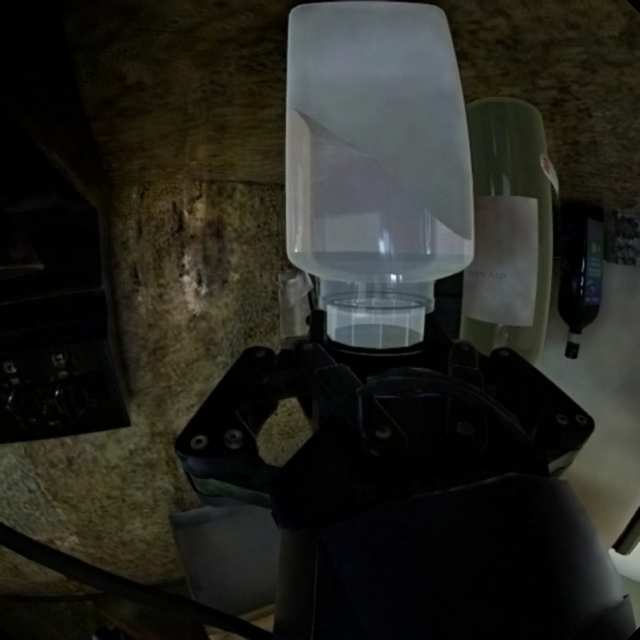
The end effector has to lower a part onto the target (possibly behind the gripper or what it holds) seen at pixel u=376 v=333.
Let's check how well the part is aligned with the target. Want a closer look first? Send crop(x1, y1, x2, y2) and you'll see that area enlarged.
crop(300, 260, 480, 440)
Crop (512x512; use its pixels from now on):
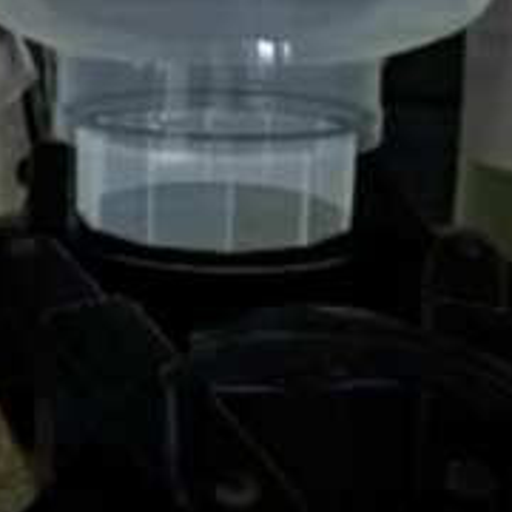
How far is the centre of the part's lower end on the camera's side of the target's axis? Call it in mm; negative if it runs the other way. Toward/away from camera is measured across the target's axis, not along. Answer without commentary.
-0.4
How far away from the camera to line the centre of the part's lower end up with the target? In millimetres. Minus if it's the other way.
-0.4
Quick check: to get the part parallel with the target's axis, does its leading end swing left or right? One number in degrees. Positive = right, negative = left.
0.0
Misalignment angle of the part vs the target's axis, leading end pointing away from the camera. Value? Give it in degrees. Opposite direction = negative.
4.5
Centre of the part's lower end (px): x=219, y=233
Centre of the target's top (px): x=216, y=210
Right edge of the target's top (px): x=354, y=214
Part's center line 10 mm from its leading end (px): x=217, y=288
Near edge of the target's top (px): x=214, y=252
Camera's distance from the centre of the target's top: 15.4 cm
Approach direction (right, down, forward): [-0.01, -0.98, -0.21]
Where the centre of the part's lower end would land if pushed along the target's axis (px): x=220, y=209
